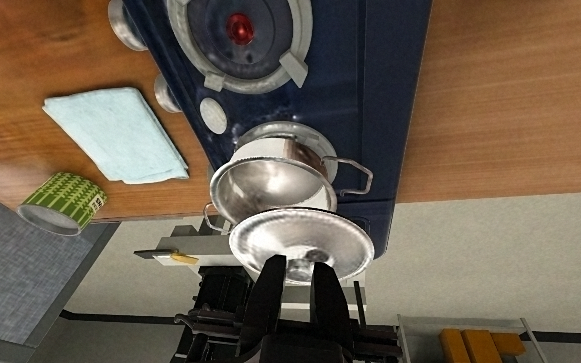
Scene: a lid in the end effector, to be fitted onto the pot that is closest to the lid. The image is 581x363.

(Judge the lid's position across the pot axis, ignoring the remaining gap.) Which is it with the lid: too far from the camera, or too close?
Too far from the camera, 8.6 mm.
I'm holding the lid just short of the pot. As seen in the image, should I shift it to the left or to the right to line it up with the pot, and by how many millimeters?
To the left, 23.4 mm
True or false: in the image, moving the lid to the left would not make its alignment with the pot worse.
True
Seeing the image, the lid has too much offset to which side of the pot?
The right
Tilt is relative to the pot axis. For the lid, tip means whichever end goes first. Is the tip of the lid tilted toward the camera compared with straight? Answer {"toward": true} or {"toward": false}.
{"toward": false}
